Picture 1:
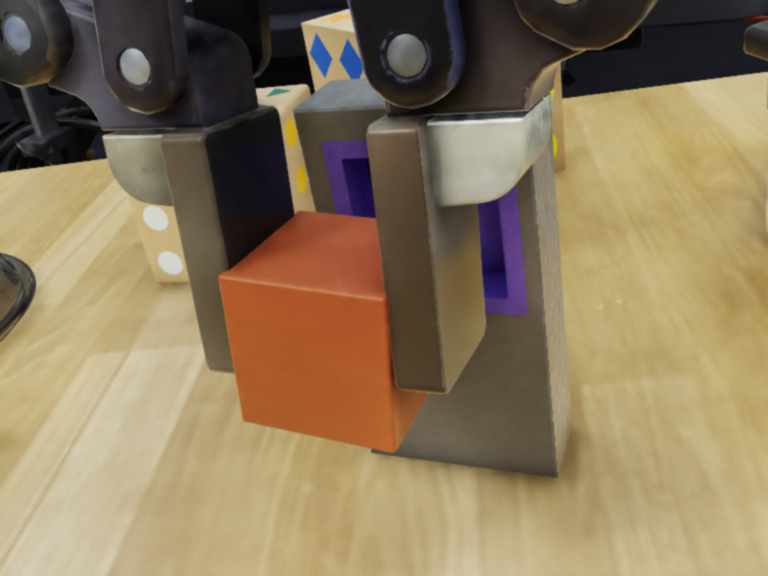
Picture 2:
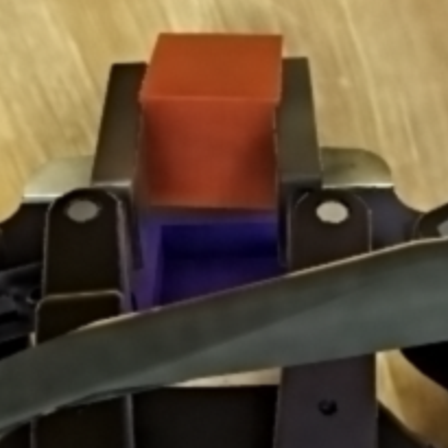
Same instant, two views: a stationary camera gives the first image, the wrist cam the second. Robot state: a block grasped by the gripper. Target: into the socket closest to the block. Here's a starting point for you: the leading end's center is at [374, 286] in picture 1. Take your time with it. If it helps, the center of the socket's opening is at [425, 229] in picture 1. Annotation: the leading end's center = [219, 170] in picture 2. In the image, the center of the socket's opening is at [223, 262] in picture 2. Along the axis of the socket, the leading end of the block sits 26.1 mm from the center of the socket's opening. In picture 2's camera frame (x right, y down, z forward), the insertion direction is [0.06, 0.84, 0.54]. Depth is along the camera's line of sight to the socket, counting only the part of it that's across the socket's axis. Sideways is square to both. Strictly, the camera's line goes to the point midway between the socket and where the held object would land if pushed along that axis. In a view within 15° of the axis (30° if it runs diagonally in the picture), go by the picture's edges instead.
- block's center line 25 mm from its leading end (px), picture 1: [307, 366]
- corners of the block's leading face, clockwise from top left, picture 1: [298, 209], [445, 224], [448, 363], [313, 340]
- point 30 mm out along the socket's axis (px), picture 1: [368, 312]
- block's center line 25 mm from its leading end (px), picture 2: [214, 63]
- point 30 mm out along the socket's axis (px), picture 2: [218, 147]
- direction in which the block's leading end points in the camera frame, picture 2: [0.05, 0.80, 0.60]
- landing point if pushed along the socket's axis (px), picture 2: [223, 269]
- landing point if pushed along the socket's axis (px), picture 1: [423, 217]
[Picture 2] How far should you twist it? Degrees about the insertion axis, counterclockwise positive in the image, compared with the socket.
+5.2
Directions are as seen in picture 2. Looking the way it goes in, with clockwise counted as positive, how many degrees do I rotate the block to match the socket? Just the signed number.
-5.2
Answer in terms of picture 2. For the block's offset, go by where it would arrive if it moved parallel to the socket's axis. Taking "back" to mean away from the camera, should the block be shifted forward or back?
back
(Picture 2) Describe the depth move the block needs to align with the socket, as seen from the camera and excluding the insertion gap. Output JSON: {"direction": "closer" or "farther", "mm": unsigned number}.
{"direction": "farther", "mm": 2.6}
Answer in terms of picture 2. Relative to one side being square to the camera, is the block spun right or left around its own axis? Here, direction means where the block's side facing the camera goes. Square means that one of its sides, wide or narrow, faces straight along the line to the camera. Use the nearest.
left
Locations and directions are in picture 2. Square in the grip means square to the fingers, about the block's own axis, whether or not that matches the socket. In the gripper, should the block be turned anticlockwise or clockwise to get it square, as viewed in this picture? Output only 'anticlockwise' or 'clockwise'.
anticlockwise
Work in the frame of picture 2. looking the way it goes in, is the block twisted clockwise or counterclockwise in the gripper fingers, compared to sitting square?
clockwise
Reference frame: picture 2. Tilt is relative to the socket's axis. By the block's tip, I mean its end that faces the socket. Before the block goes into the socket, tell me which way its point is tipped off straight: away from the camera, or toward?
Away
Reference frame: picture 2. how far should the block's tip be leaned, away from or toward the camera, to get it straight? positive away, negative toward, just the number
-4.1°
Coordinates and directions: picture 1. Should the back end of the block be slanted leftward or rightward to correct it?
It should be slanted rightward.
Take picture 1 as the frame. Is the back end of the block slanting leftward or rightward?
It slants leftward.
